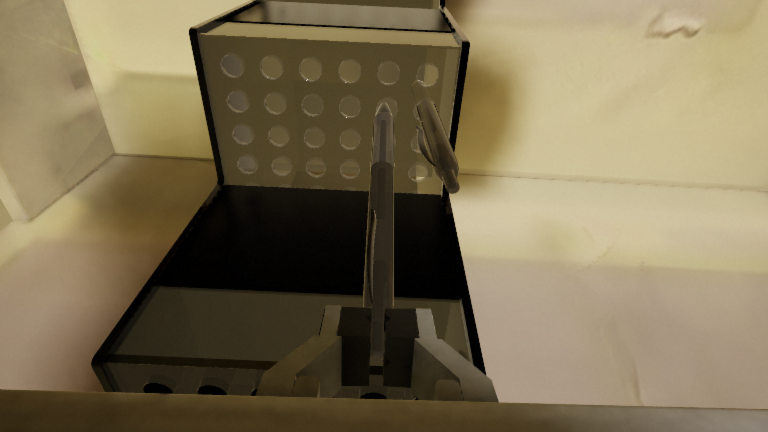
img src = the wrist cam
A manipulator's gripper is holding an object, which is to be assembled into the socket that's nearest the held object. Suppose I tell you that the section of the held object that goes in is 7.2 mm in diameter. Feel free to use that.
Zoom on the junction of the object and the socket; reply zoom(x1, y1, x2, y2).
zoom(330, 50, 430, 150)
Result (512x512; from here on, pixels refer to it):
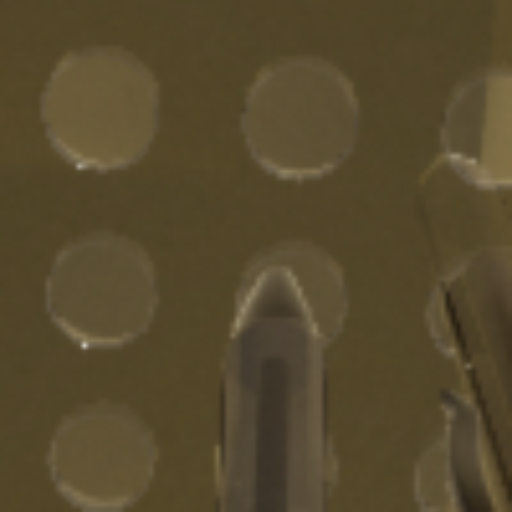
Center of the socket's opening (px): (291, 305)
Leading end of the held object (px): (277, 276)
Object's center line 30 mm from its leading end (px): (272, 446)
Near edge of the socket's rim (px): (295, 255)
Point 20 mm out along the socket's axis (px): (287, 377)
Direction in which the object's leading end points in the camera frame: [0.02, -0.72, 0.69]
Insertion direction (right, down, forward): [0.03, -0.57, 0.82]
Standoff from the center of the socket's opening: 0.26 cm
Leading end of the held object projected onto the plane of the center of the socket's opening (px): (277, 268)
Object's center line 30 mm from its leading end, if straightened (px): (268, 388)
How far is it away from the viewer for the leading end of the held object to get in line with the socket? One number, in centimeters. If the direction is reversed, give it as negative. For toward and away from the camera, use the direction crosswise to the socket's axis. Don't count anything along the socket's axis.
0.39
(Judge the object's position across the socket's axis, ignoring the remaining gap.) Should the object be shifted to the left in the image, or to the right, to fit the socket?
It should be shifted to the right.
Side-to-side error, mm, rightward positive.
-1.7 mm
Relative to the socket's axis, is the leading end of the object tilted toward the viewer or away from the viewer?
Toward
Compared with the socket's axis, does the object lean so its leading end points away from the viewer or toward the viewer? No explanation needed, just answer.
Toward
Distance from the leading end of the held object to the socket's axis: 0.43 cm
